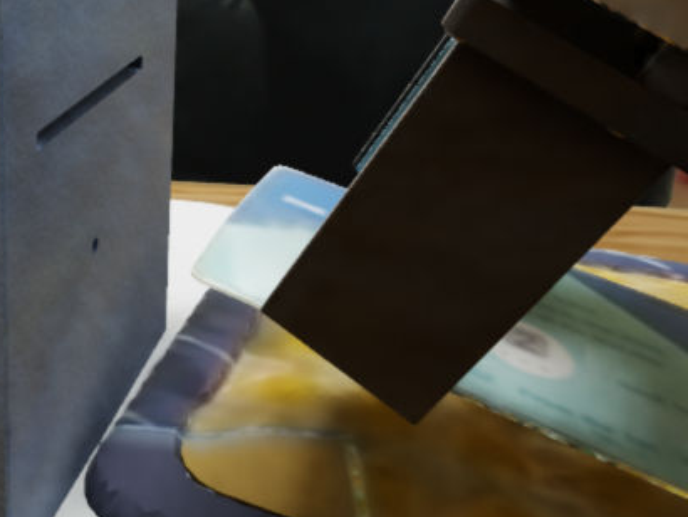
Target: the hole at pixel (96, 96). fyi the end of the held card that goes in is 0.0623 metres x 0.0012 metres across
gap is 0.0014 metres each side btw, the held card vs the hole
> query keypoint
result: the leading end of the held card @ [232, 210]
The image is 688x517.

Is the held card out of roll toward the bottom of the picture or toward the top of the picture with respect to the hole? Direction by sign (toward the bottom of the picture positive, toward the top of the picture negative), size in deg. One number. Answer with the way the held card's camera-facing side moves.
1
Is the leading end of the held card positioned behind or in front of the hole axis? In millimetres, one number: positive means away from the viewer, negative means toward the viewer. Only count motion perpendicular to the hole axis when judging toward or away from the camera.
8
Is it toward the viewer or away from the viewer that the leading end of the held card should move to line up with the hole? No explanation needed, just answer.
toward
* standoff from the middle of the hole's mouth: 32 mm
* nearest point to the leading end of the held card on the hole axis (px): [237, 113]
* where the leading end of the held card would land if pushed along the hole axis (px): [96, 188]
